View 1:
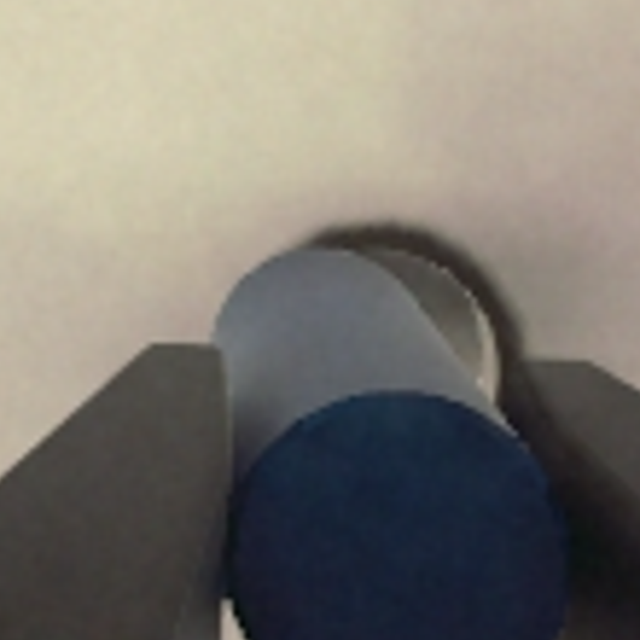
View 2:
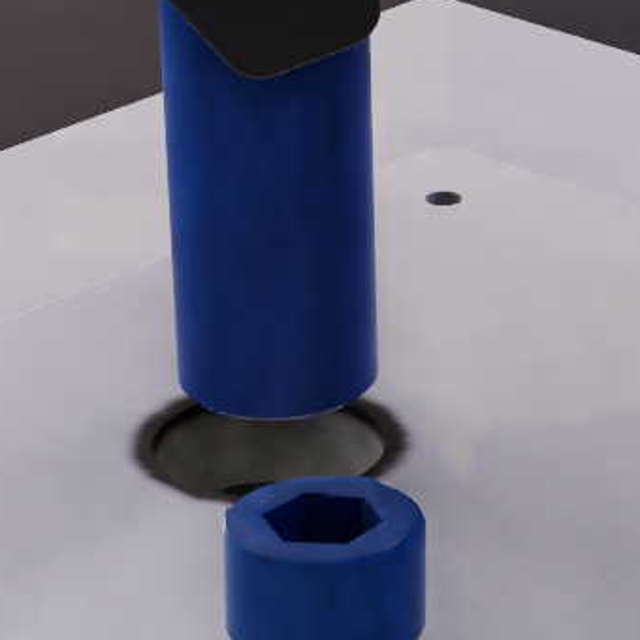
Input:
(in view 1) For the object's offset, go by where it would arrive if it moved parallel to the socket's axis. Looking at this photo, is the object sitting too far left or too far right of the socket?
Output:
It's sitting too far left.
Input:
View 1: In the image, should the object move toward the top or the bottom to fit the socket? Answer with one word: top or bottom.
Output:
bottom
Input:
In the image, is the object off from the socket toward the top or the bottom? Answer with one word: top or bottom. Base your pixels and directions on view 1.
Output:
top
